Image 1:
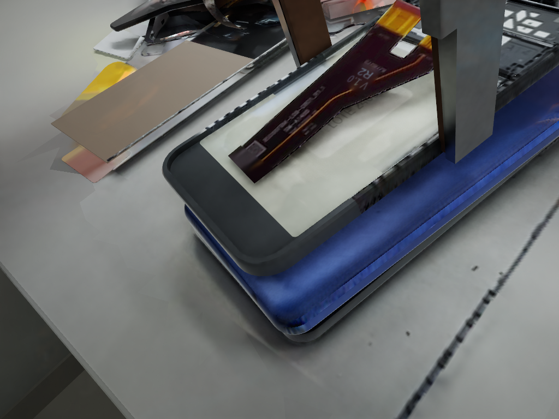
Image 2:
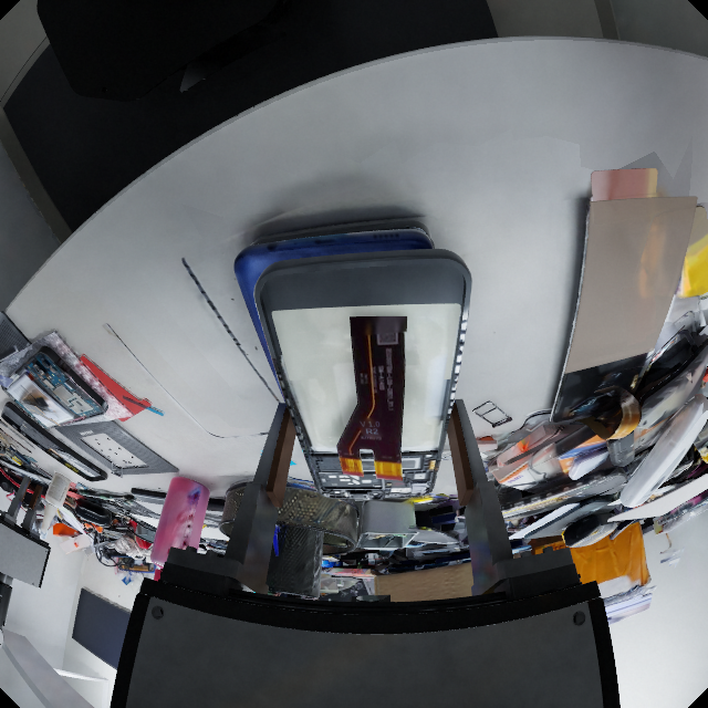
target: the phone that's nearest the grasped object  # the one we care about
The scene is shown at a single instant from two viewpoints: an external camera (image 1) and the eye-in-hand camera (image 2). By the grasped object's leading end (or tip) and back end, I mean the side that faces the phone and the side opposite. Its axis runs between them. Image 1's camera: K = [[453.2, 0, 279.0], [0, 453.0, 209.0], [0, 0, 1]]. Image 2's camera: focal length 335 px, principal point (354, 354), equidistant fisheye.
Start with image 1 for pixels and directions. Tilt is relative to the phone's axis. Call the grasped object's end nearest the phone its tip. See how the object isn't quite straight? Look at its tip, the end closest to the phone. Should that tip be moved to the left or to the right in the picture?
Left
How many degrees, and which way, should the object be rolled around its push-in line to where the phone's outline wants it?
2° counterclockwise.
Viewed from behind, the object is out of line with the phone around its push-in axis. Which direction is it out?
Clockwise
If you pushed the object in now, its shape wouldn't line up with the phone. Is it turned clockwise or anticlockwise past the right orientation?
It's turned clockwise past it.
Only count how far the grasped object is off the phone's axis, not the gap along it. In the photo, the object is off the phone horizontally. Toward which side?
The left side
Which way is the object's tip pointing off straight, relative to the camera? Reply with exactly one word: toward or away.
away
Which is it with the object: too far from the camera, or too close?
Too far from the camera, 7.5 mm.
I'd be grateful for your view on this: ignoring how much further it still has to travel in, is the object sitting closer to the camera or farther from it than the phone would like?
farther
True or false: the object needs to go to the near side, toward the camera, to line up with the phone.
True
